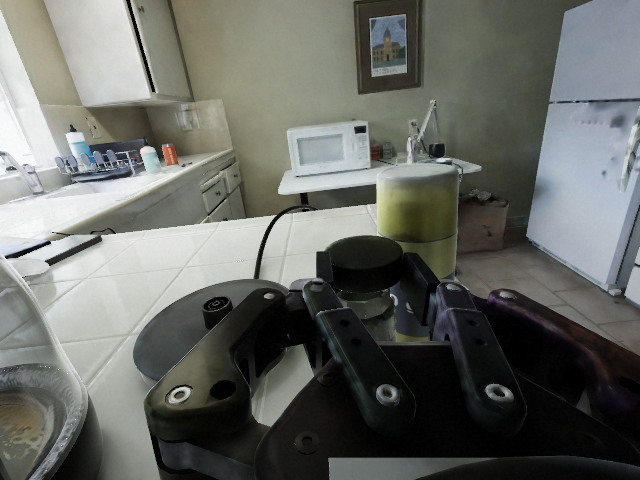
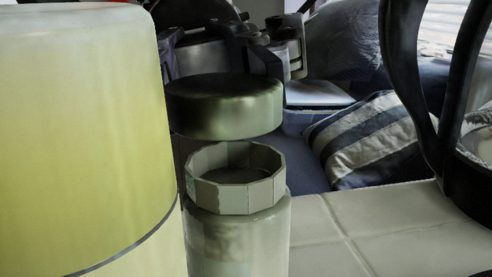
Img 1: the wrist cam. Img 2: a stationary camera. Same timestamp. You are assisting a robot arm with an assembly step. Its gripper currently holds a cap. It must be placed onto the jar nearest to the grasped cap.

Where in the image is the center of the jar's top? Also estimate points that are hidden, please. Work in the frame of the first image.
(358, 285)
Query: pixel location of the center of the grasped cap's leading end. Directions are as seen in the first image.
(363, 272)
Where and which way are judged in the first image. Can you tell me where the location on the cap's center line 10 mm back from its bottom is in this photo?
(362, 257)
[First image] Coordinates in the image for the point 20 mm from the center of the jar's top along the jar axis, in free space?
(356, 255)
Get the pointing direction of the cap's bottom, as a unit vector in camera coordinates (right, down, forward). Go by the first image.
[0.12, 0.91, 0.40]
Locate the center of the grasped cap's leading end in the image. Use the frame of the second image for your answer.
(224, 120)
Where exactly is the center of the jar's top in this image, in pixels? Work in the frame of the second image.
(235, 160)
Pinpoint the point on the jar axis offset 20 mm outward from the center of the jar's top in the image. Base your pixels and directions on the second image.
(233, 110)
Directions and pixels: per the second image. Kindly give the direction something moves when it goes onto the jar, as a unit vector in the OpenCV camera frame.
[0.02, 0.92, 0.40]
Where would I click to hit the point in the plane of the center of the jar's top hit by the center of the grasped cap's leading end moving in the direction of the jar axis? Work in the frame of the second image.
(226, 151)
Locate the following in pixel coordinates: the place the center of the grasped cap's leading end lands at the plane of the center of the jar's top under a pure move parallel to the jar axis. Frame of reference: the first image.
(364, 292)
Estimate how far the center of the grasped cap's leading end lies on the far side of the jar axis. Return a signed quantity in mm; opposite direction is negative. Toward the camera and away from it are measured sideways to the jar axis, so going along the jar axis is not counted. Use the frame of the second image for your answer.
8.6
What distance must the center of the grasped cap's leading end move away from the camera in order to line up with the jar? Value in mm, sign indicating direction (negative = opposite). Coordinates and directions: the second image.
-8.6
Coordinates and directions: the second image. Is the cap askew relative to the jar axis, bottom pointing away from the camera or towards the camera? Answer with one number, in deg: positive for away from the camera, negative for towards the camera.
-1
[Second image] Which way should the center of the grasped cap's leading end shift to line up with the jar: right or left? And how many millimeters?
3.3 mm right
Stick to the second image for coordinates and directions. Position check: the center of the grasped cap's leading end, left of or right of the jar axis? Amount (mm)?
3.3 mm left
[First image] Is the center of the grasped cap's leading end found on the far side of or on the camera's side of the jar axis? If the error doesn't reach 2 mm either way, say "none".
Camera's side
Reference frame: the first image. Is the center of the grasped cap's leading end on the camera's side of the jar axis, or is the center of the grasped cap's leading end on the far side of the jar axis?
Camera's side
